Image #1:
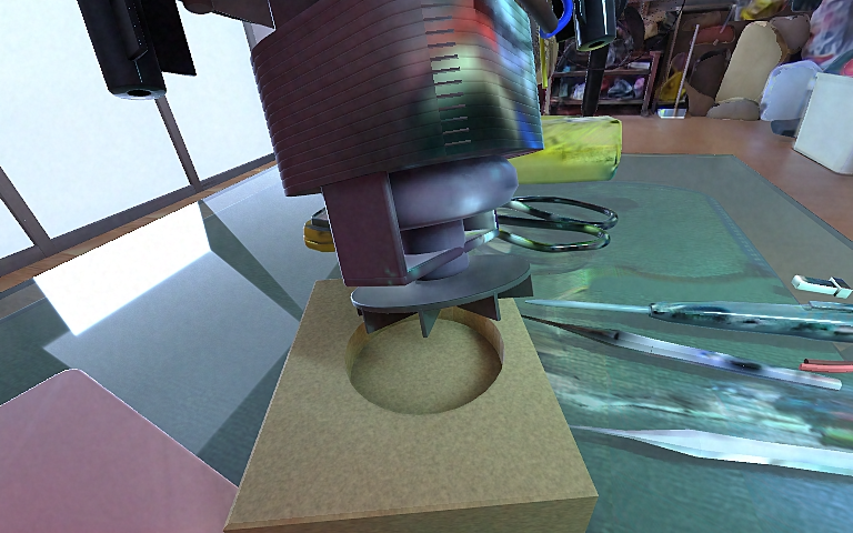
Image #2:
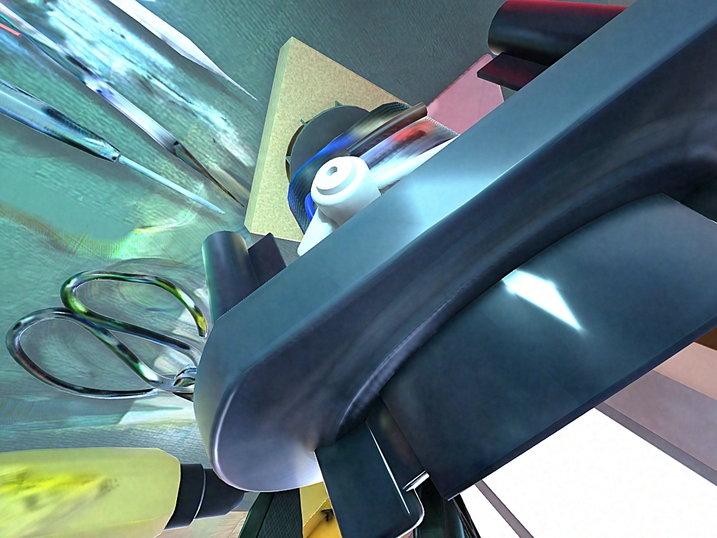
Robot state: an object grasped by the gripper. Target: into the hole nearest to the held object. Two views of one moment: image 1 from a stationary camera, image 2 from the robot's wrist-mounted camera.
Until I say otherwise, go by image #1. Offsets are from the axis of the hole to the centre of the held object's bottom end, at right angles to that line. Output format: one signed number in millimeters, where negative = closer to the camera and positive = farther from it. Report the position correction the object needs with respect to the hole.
4.0
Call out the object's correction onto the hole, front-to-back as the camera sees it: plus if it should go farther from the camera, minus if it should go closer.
+4.0 mm
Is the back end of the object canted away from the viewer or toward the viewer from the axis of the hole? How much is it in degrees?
21 deg away
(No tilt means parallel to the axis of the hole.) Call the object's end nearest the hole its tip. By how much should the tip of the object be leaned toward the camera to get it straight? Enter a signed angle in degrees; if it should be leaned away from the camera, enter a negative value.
-21°
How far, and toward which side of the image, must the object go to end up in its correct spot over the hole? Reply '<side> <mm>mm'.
left 9.0mm
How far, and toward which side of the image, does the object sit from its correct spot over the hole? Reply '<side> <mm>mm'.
right 9.0mm
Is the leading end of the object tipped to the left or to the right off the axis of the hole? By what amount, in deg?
7 deg right
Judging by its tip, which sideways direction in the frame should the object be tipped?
Left
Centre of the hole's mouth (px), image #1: [424, 345]
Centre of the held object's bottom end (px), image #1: [443, 301]
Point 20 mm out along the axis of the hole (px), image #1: [420, 308]
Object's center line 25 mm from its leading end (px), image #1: [431, 236]
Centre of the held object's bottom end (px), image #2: [336, 158]
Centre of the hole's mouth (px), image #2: [331, 166]
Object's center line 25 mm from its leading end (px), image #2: [353, 175]
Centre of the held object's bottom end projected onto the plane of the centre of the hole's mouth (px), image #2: [321, 156]
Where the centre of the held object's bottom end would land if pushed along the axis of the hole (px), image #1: [446, 351]
